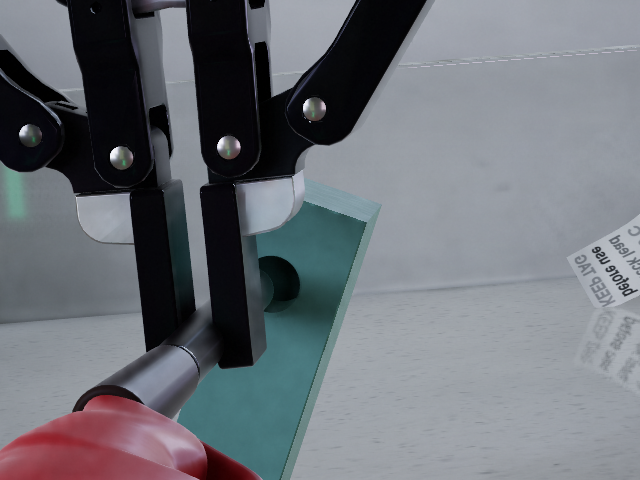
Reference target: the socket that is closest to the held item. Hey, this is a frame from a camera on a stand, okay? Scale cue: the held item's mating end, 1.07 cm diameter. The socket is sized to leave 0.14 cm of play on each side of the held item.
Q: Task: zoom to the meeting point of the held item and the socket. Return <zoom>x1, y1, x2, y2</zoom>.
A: <zoom>160, 200, 330, 370</zoom>
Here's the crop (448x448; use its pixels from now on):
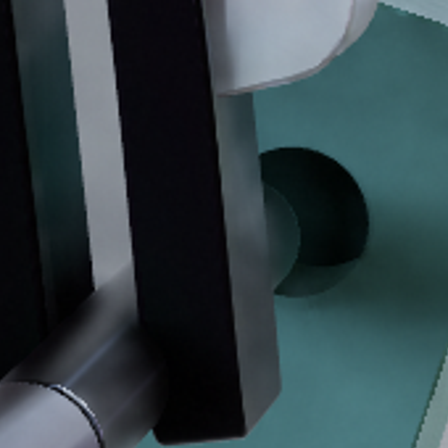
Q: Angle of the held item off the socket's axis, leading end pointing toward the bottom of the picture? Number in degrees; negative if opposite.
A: 0
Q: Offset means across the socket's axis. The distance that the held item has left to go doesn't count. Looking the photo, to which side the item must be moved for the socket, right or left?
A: Right
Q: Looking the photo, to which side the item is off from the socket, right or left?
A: Left
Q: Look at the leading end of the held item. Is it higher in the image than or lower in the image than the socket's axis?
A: lower
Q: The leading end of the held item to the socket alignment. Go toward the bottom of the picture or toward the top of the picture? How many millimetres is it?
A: 0.7 mm up
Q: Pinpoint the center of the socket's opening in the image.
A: (293, 222)
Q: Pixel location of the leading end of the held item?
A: (243, 233)
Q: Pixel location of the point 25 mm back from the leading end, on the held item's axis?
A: (198, 278)
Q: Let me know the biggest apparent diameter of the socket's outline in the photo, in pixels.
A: 152
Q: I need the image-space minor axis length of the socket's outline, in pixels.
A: 147
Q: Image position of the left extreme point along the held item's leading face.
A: (184, 232)
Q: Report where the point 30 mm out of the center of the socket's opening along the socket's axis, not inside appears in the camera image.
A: (240, 277)
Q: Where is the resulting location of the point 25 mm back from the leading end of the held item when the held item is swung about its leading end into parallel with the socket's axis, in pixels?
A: (196, 280)
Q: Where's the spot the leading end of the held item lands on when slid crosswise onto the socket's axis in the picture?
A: (289, 226)
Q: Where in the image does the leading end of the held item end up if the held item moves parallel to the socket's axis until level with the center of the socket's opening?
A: (247, 228)
